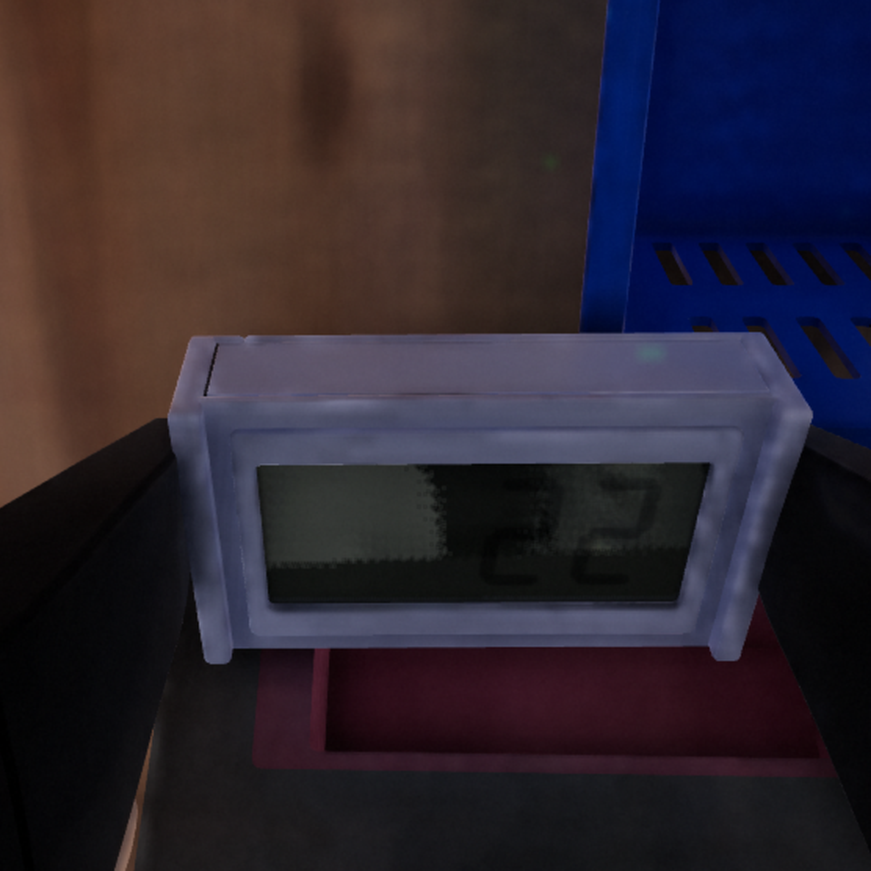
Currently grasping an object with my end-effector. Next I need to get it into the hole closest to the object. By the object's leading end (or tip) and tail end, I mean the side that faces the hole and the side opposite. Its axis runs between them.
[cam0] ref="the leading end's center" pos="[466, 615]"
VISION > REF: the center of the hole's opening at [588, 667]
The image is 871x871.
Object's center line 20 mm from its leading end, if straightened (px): [475, 537]

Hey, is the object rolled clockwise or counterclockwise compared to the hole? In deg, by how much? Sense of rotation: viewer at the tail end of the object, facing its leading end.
2° counterclockwise

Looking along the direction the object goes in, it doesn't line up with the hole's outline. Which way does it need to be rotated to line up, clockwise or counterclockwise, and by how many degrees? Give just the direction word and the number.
clockwise 2
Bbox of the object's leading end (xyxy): [203, 569, 740, 666]
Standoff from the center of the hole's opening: 4 mm

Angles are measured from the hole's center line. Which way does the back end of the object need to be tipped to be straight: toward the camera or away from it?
The back end needs to be tipped toward the camera.

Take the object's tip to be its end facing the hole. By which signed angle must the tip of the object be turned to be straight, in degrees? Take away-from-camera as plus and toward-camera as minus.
+21°

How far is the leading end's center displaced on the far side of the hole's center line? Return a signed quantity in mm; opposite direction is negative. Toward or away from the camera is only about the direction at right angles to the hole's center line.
0
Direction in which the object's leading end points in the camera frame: [0.01, 0.81, 0.58]
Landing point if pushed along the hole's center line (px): [465, 628]
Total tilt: 22°
